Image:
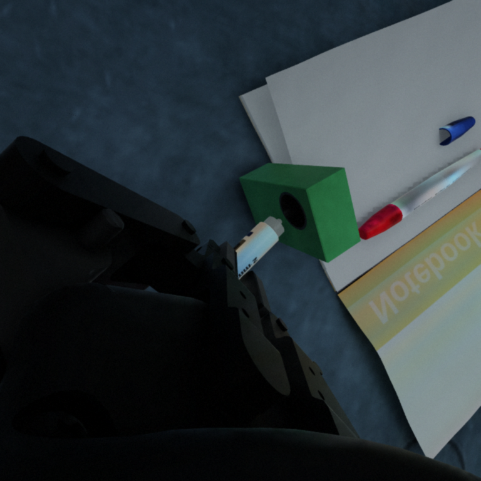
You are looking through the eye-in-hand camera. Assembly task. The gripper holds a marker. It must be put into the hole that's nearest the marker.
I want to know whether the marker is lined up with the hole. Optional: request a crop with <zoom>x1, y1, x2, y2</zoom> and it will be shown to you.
<zoom>190, 160, 330, 300</zoom>
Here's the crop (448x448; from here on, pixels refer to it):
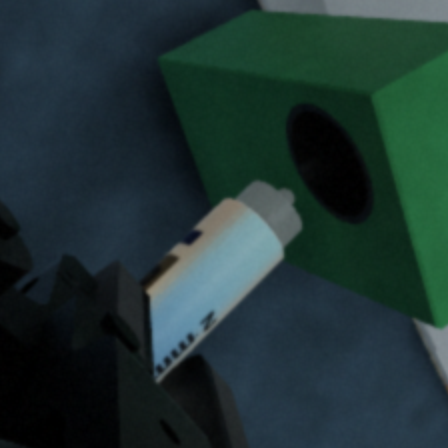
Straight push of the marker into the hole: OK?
Not yet. Tilt the marker's back end 13° up in the image and 2° closer to the camera, pivoting on its leading end. Shift the marker 7.6 mm closer to the camera. Then slide it straight in.
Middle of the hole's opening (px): (328, 164)
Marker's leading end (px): (291, 192)
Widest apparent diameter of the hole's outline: 117 px
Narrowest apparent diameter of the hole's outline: 56 px
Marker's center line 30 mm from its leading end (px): (159, 320)
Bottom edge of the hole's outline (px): (357, 215)
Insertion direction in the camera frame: [0.83, -0.48, 0.30]
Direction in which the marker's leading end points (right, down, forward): [0.70, -0.67, 0.25]
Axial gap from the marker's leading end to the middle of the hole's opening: 4.1 mm
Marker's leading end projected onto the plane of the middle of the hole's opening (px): (311, 180)
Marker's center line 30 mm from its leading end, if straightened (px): (134, 283)
